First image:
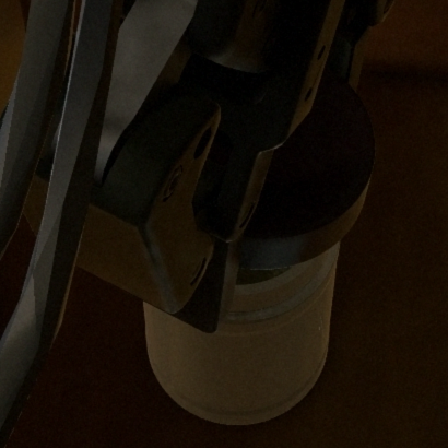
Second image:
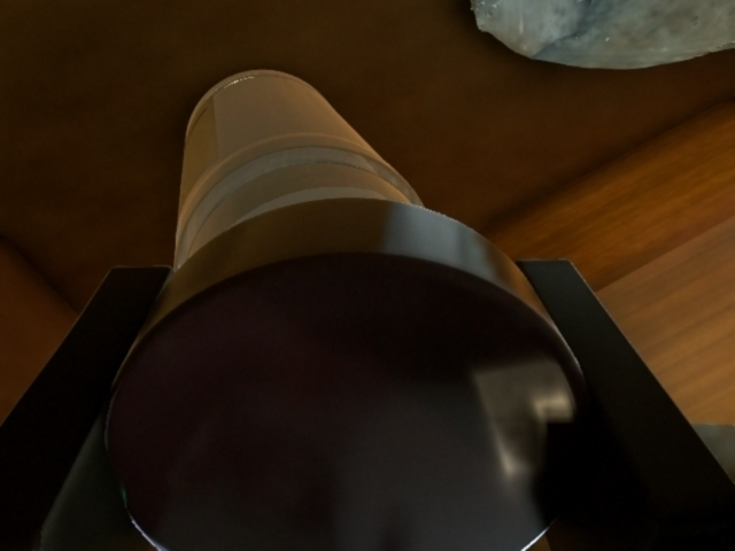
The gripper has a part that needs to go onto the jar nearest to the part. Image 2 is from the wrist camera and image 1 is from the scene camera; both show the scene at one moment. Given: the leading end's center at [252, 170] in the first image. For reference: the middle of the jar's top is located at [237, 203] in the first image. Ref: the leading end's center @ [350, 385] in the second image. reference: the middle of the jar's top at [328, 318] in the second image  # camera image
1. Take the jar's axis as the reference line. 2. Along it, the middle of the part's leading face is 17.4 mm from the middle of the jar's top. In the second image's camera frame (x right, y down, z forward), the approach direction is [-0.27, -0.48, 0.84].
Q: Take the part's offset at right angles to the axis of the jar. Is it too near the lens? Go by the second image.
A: Yes
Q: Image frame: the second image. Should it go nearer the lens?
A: No
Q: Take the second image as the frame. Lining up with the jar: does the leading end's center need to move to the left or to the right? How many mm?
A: Right, 0.5 mm
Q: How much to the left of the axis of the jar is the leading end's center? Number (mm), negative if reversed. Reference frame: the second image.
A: 0.5
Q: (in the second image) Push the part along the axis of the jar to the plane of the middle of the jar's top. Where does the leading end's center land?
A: [319, 303]
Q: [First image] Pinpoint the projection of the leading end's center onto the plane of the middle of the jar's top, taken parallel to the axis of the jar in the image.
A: [252, 204]
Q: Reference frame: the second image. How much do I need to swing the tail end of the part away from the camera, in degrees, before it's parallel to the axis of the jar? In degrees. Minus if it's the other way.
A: 4
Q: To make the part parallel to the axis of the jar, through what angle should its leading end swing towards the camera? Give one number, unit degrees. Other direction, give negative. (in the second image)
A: 4
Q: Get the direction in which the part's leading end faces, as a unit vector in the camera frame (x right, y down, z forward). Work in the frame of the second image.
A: [-0.05, -0.48, 0.87]
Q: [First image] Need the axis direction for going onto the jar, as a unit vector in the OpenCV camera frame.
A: [-0.03, 0.35, 0.94]
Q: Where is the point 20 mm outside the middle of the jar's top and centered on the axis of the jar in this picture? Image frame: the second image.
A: [367, 417]
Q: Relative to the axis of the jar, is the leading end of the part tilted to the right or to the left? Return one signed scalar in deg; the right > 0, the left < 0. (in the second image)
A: 12
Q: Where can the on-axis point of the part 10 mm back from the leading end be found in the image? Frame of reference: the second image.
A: [352, 456]
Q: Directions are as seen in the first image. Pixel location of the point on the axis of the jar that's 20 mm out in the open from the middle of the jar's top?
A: [236, 164]
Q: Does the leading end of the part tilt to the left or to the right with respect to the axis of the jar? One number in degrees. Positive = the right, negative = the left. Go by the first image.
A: -7
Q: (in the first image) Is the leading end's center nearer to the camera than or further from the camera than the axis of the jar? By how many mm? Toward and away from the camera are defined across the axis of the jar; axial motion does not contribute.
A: Nearer, 0.2 mm
